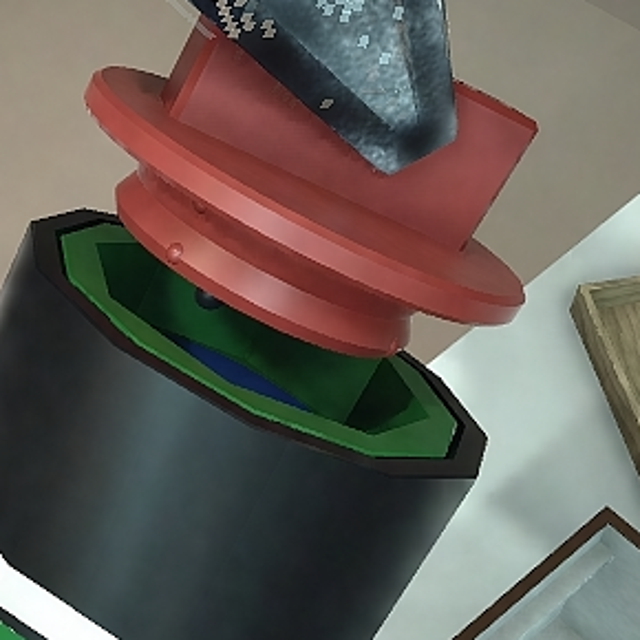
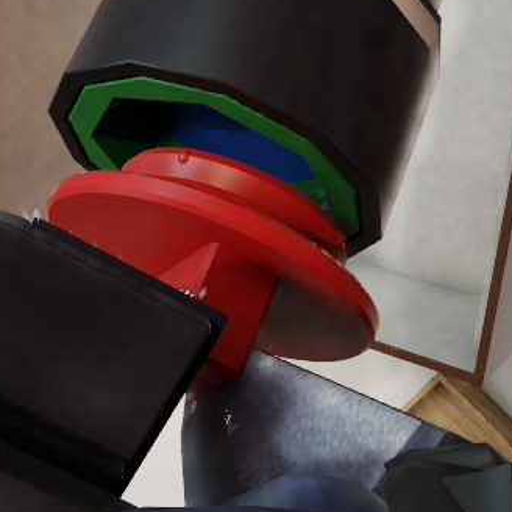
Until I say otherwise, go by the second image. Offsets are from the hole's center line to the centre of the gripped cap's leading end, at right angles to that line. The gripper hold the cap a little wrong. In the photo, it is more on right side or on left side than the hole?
Right side

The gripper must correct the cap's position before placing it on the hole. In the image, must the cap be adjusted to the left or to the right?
To the left

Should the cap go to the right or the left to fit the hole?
It should go to the left.

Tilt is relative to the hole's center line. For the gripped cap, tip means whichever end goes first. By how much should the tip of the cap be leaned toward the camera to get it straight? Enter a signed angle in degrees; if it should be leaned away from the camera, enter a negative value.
-2°

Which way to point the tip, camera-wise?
Away from the camera.

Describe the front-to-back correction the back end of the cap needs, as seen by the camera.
Leaning toward the camera
